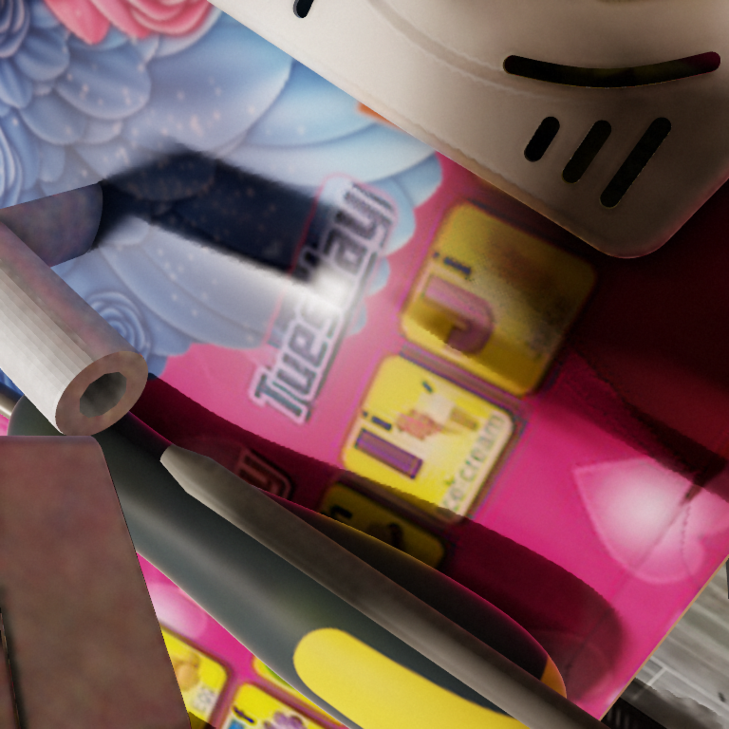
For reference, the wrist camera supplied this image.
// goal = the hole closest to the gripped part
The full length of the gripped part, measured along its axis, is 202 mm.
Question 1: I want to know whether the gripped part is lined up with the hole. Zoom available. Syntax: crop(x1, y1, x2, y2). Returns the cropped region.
crop(0, 310, 300, 610)
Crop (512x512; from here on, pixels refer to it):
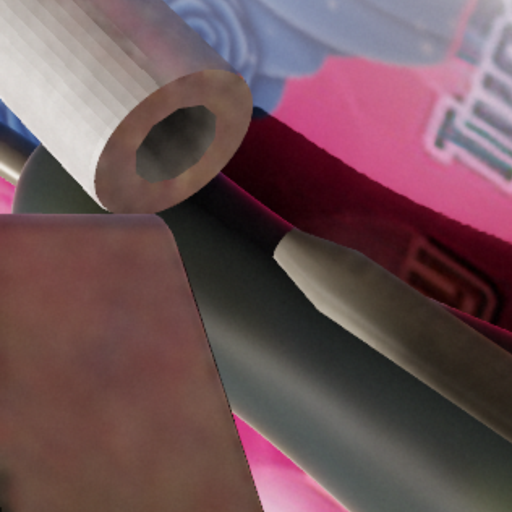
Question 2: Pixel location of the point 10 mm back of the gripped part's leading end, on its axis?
(375, 306)
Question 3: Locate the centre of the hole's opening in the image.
(176, 144)
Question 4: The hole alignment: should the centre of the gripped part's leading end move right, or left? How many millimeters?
1 mm left
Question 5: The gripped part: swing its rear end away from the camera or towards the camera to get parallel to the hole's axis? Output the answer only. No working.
towards
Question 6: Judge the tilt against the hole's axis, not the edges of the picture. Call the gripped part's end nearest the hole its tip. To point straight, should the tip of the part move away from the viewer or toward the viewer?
away
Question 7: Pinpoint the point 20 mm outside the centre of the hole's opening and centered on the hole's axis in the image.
(316, 286)
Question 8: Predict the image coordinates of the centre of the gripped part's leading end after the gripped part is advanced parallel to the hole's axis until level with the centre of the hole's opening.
(197, 155)
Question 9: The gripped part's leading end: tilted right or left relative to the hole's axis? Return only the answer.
left
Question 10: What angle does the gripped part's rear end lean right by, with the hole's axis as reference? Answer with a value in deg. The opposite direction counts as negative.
10.1
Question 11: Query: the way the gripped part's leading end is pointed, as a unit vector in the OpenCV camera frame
[-0.83, -0.53, 0.15]
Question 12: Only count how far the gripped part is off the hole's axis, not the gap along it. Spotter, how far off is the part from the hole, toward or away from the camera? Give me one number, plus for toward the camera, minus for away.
-4 mm
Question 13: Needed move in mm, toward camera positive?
4 mm
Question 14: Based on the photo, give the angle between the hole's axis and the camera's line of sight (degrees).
55.6
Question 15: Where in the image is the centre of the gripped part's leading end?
(284, 243)
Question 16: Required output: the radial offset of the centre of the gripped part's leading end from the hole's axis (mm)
4
